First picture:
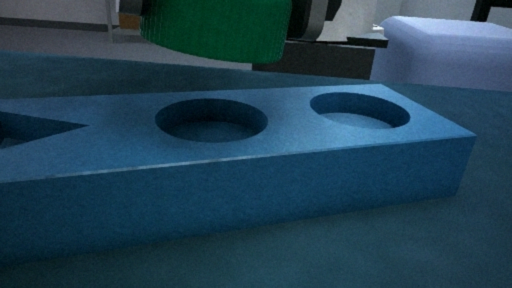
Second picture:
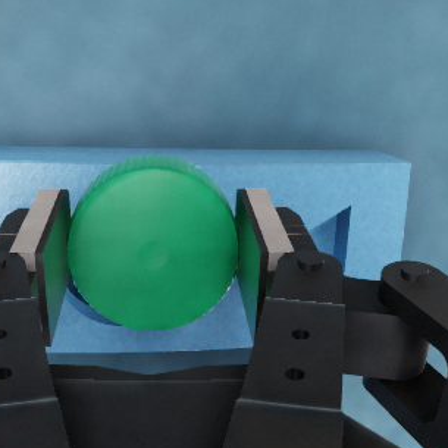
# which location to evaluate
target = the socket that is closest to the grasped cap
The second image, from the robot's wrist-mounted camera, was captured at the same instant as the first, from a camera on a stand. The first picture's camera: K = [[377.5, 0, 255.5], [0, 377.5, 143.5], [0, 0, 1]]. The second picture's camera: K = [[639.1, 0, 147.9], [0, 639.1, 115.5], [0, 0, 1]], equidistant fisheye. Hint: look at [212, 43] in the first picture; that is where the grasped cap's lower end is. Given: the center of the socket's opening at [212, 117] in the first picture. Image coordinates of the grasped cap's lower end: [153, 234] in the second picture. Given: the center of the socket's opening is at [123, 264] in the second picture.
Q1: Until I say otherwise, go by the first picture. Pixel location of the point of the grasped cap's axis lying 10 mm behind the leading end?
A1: [217, 8]

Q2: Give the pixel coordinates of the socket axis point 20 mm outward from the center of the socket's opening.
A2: [213, 66]

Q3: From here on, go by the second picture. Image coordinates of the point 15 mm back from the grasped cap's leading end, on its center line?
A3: [153, 251]

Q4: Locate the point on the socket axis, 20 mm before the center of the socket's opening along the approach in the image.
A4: [129, 287]

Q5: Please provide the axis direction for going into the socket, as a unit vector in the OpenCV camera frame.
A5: [-0.12, -0.10, 0.99]

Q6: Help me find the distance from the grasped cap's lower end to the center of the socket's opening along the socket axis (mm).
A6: 32.5 mm

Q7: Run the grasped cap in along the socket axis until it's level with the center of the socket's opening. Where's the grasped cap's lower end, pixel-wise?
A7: [139, 204]

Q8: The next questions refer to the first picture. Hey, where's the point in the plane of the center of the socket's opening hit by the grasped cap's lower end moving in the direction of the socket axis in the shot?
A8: [211, 141]

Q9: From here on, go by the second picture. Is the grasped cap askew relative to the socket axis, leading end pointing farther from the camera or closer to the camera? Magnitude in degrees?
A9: farther, 3 deg

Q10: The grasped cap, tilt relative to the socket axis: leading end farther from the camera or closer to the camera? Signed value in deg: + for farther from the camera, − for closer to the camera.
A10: 3

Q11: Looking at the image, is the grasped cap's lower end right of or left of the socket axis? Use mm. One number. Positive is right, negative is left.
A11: 10.7

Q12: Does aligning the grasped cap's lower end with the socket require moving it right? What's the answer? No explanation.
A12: no

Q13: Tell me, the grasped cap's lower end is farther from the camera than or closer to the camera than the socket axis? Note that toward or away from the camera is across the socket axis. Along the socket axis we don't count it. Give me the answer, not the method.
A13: closer

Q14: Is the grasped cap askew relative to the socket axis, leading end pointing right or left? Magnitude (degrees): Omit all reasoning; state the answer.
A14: right, 7 deg

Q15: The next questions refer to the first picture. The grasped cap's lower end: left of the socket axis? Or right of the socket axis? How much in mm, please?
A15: left, 0.2 mm
